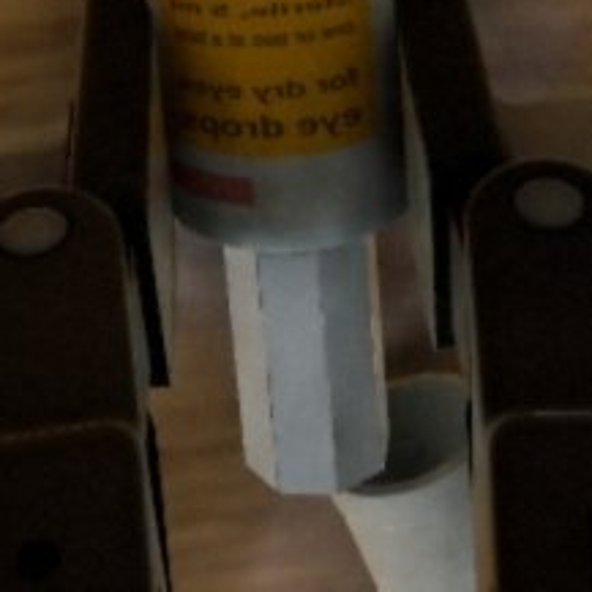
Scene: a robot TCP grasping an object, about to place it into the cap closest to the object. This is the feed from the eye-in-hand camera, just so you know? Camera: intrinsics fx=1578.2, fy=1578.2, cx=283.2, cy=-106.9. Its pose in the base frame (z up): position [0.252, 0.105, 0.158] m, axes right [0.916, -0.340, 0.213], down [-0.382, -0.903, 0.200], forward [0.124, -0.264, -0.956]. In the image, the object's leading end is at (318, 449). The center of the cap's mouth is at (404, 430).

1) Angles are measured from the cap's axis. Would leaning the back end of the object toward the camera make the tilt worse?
Yes
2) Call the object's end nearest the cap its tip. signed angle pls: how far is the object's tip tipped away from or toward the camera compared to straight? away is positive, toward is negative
+3.2°
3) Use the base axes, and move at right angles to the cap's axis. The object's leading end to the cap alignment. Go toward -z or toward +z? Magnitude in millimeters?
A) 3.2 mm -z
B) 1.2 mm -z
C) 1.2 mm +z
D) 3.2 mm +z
A
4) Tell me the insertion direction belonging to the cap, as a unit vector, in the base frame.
[0.00, -1.00, 0.00]
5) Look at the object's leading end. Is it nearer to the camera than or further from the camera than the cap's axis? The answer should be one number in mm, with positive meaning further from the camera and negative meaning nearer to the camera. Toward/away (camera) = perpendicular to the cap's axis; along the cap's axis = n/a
-3.6
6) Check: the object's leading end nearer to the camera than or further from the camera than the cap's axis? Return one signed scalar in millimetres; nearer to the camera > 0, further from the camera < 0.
3.6
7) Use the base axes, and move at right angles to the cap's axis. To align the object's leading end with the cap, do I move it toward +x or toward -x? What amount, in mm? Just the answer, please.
+x, 9.1 mm
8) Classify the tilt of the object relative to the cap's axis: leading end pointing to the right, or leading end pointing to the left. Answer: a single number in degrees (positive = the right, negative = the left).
-14.9
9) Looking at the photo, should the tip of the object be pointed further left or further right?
It should be pointed further right.
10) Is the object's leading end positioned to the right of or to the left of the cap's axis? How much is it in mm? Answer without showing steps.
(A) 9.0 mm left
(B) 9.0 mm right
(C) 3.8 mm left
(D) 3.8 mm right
A
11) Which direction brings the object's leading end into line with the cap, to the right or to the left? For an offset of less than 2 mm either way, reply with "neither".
right
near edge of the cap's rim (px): (424, 475)
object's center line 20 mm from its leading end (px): (303, 276)
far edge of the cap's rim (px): (385, 389)
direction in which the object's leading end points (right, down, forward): [0.08, 0.95, 0.29]
